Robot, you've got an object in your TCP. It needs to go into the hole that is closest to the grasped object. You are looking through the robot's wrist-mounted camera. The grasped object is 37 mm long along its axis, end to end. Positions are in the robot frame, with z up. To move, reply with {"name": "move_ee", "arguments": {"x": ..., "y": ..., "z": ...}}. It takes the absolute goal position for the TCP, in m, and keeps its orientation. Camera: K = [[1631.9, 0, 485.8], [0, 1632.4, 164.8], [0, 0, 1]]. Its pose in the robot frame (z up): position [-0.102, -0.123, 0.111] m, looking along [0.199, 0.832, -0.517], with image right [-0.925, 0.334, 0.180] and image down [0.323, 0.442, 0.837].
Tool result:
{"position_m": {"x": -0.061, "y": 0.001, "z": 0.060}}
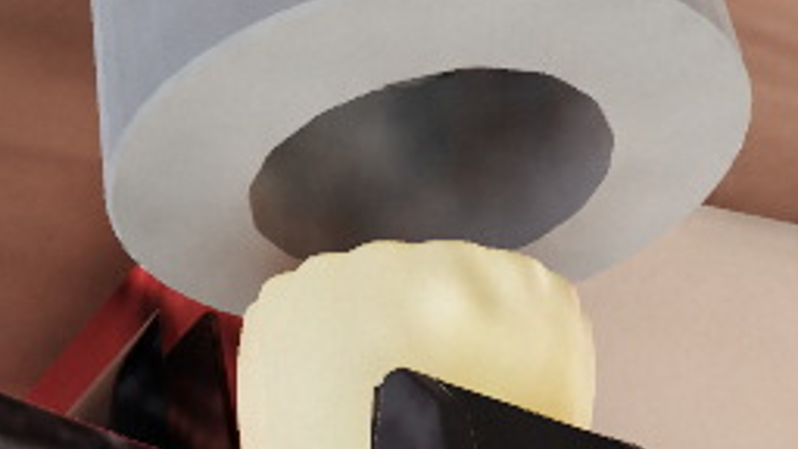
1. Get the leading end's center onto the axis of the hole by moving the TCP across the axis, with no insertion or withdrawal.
{"name": "move_ee", "arguments": {"x": -0.067, "y": -0.006, "z": 0.060}}
